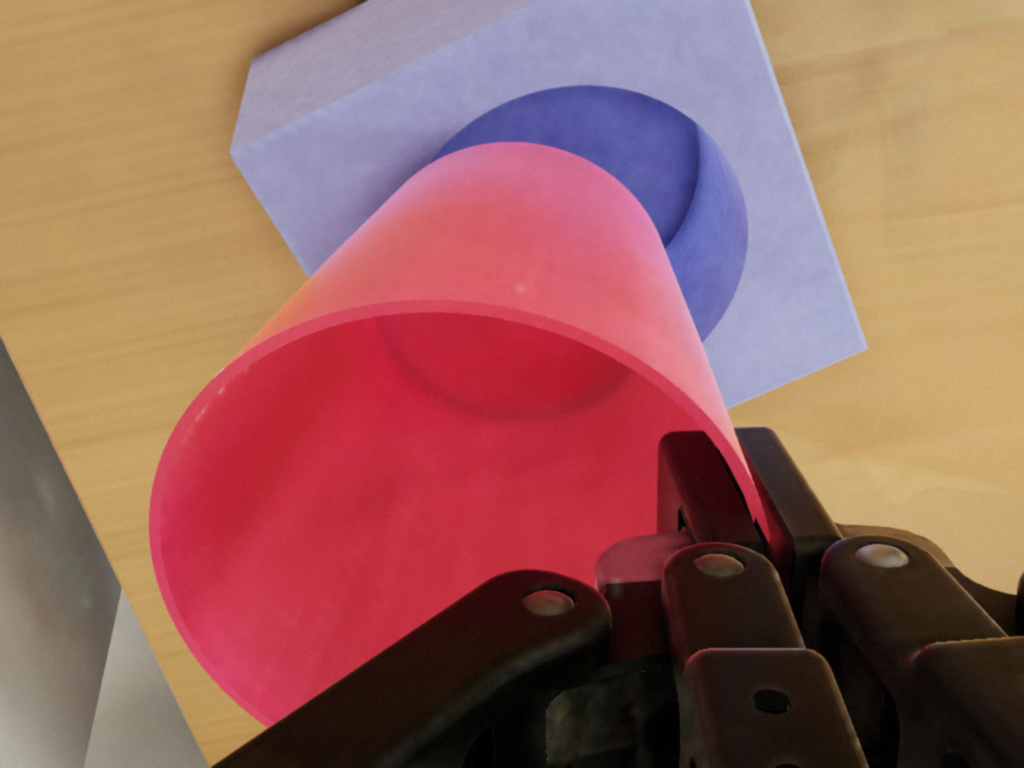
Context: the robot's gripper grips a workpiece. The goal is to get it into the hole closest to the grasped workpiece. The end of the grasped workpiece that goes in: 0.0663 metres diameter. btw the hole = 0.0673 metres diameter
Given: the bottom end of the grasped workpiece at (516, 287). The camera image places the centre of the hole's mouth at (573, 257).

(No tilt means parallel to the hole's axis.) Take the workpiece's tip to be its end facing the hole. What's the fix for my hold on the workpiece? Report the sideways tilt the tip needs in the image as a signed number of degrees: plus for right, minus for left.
-10.3°
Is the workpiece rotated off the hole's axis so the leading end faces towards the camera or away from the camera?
Away
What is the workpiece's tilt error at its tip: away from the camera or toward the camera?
The tip is off by 5.6° away from the camera.
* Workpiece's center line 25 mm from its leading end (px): (502, 352)
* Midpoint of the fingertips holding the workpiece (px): (712, 494)
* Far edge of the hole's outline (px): (610, 398)
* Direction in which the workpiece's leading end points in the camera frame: [0.09, -0.50, 0.86]
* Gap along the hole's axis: 0.007 m
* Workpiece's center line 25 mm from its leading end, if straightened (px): (532, 358)
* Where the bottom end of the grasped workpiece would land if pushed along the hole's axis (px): (511, 269)
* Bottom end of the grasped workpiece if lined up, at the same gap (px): (579, 275)
